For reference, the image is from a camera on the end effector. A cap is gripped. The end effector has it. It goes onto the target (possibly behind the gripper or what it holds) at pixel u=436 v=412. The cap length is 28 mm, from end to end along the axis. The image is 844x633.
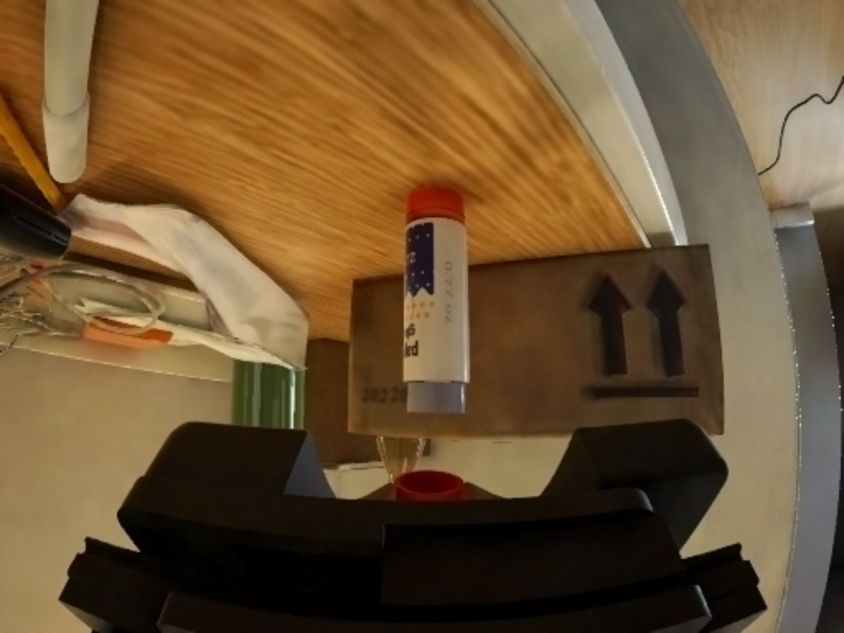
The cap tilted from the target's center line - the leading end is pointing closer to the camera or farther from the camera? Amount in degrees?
Closer, 11.9°
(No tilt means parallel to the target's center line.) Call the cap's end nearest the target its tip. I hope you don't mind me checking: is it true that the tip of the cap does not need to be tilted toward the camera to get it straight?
Yes
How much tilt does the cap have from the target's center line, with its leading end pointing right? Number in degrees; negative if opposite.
+0.3
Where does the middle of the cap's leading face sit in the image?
(429,481)
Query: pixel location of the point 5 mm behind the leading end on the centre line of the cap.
(428,493)
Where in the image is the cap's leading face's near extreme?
(428,495)
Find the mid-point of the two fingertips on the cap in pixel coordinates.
(425,491)
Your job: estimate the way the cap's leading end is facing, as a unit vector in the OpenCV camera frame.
[0.02, -1.00, 0.02]
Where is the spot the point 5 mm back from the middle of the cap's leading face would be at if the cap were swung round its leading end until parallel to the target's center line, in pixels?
(428,494)
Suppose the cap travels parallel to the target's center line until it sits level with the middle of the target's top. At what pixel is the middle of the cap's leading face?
(430,412)
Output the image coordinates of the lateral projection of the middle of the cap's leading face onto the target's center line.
(434,482)
